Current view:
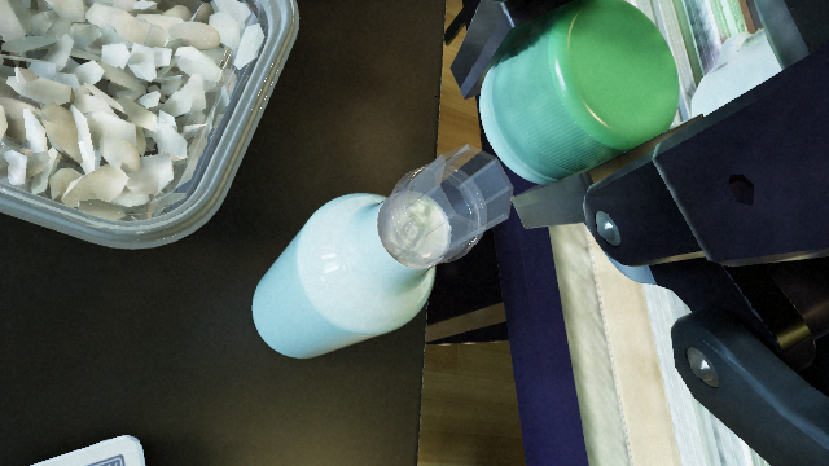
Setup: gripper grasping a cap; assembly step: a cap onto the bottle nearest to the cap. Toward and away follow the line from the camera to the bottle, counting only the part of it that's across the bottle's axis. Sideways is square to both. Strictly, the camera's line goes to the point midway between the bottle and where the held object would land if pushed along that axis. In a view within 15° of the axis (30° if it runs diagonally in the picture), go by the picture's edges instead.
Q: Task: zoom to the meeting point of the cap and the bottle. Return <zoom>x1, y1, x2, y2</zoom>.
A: <zoom>360, 0, 680, 320</zoom>
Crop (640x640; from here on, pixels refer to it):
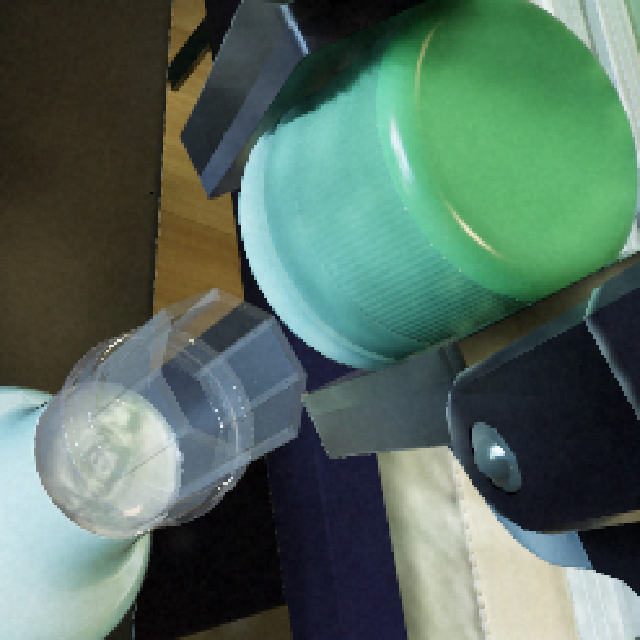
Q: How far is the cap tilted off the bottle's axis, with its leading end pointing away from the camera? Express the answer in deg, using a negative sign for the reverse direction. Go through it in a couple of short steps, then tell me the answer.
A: If it were straight, the cap would be seen about 49° from end-on
It's seen about 43° from end-on
Its back end leans 49 - 43 = 6° nearer to the camera, so its leading end points further from the camera
Answer: 6
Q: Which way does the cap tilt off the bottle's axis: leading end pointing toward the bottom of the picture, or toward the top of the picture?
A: up
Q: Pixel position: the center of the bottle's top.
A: (231,373)
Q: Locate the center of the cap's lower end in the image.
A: (359,236)
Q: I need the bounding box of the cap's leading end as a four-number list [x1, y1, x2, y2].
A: [236, 103, 470, 372]
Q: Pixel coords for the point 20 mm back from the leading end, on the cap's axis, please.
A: (524,136)
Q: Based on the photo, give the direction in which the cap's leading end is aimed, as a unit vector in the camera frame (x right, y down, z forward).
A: [-0.40, 0.17, 0.90]
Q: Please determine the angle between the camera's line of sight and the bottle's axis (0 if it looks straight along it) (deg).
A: 39°
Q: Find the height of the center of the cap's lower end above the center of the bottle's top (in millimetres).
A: 25.0 mm
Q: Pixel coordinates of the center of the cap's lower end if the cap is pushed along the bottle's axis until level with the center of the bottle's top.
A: (218,343)
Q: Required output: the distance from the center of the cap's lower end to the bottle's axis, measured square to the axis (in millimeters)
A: 3.6 mm
